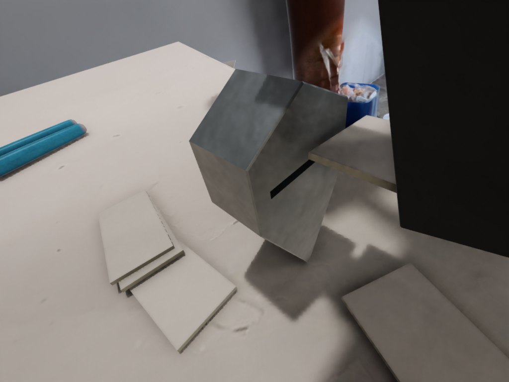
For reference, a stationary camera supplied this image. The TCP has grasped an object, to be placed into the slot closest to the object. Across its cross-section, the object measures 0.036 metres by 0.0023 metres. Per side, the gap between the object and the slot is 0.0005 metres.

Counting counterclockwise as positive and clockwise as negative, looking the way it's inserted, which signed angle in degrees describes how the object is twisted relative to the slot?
-7°

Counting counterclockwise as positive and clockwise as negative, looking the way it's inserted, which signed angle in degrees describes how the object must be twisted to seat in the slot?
7°

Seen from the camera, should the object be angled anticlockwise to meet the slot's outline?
Yes

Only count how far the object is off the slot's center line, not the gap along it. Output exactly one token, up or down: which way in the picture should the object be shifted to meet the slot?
down

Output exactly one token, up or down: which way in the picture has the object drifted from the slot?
up

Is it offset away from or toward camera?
Away
